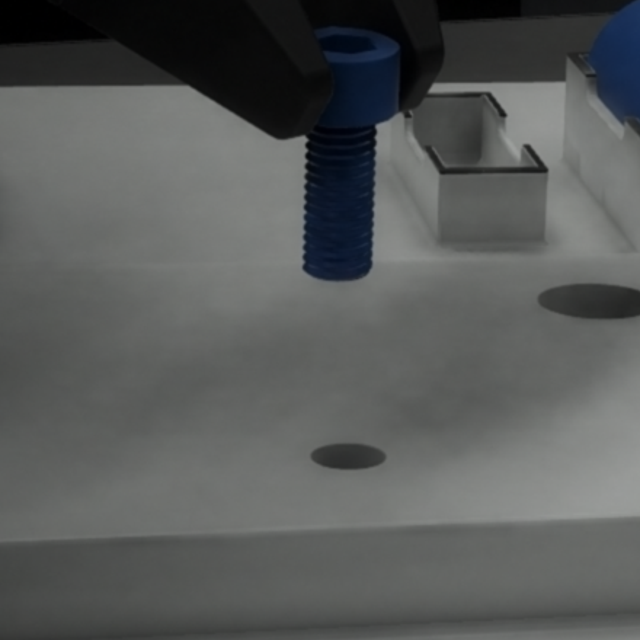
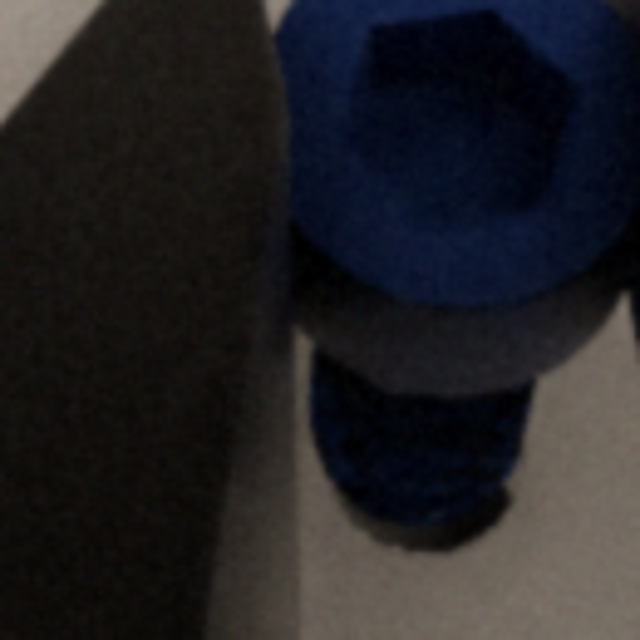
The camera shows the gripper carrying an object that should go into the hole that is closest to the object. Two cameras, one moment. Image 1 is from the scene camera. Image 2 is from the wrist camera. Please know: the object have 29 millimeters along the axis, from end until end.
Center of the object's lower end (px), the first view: (337, 269)
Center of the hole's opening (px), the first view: (348, 455)
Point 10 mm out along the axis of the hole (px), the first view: (350, 377)
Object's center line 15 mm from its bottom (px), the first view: (340, 152)
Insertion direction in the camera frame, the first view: [-0.04, 0.95, 0.30]
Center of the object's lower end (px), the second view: (415, 421)
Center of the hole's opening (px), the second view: (423, 450)
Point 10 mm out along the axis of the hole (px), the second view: (424, 393)
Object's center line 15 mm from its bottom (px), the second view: (434, 274)
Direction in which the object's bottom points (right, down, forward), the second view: [0.03, 0.56, 0.83]
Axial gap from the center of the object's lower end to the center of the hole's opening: 22.2 mm
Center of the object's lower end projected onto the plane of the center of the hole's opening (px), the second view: (413, 546)
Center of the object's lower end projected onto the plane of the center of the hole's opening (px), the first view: (334, 444)
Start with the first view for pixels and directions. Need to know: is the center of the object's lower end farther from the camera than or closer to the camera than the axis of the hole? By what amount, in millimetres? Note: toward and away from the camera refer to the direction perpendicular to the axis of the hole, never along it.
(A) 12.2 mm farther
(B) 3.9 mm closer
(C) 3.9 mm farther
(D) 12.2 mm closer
C
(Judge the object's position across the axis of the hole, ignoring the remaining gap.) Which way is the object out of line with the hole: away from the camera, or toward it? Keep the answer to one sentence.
It is out of line away from the camera.
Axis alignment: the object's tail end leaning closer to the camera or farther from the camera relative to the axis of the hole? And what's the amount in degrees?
6° closer
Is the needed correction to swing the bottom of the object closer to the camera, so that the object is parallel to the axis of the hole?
Yes
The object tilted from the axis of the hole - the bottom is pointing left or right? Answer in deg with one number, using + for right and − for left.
-1
